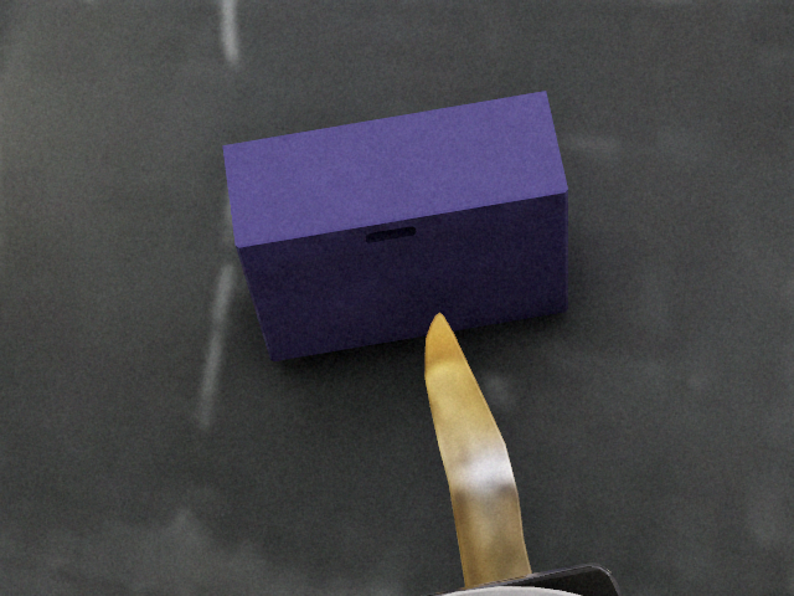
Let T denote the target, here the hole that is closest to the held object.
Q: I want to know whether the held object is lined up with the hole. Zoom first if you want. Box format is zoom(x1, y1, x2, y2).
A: zoom(260, 140, 640, 520)
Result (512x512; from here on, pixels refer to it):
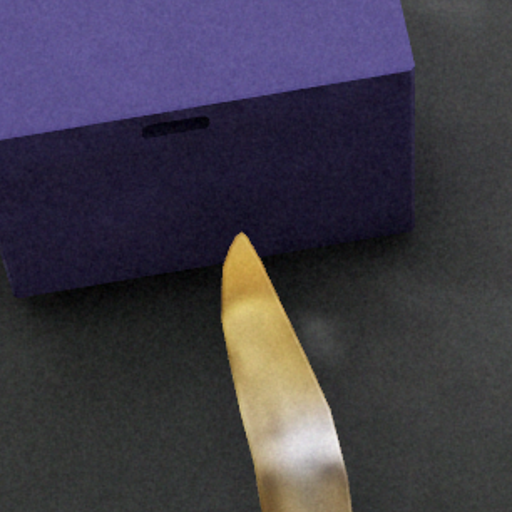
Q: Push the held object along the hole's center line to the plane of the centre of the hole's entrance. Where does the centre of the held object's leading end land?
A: (216, 107)
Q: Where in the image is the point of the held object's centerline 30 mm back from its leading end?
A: (278, 432)
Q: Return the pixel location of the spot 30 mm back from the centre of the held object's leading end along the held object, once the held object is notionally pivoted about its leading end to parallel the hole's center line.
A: (274, 431)
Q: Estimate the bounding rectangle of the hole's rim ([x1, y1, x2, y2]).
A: [141, 116, 210, 138]
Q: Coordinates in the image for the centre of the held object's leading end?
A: (238, 231)
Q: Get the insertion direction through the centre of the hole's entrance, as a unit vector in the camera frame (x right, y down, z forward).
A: [-0.15, -0.87, 0.47]
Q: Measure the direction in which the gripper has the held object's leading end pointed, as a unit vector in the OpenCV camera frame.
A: [-0.17, -0.87, 0.46]
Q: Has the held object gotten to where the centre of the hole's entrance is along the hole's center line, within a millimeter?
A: No
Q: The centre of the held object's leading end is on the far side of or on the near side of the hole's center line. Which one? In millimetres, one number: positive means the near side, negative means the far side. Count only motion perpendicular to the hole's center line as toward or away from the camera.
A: +3.4
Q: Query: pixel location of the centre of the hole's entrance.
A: (175, 126)
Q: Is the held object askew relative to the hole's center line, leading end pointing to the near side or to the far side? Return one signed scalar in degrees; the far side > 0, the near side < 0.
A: -0.8
